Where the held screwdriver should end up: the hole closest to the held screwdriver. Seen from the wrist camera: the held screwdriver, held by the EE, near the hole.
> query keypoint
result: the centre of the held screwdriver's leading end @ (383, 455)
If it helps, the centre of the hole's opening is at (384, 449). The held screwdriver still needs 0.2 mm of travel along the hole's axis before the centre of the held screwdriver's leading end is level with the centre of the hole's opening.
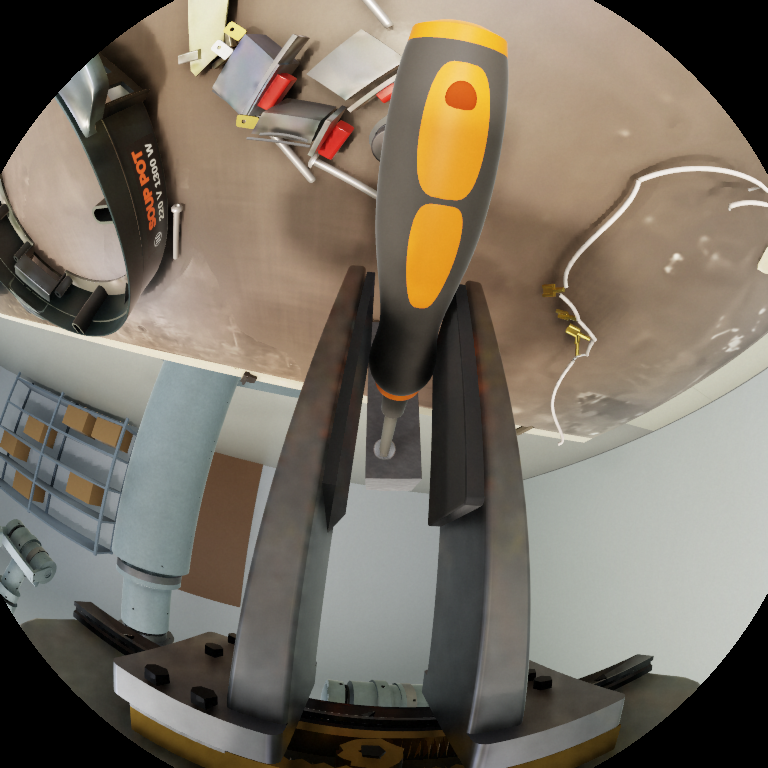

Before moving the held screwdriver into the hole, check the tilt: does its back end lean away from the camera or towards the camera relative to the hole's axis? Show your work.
If it were straight, the held screwdriver would be seen about 15° from end-on
It's seen about 22° from end-on
Its back end leans 22 - 15 = 7° away from the camera, so its leading end points towards the camera
So: away

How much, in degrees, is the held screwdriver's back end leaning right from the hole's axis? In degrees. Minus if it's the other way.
1

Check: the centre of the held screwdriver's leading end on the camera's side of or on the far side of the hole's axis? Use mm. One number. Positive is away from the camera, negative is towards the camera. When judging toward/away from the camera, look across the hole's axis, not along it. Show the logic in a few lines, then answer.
Leading end at (383, 455), hole at (384, 449)
Gap along the axis ≈ 0.2 mm
Pushed straight in, it lands at (383, 455)
Its miss has a component of 6.7 px towards the camera
Scale that way ≈ 1.9 px/mm
Offset = 6.7 / 1.9 = 3.5 mm
So: -3.5
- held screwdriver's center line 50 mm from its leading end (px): (393, 403)
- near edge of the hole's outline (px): (382, 458)
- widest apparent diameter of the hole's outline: 21 px
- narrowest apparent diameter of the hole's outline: 19 px
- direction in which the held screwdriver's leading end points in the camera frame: [-0.08, 0.57, 0.82]
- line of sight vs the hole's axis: 16°
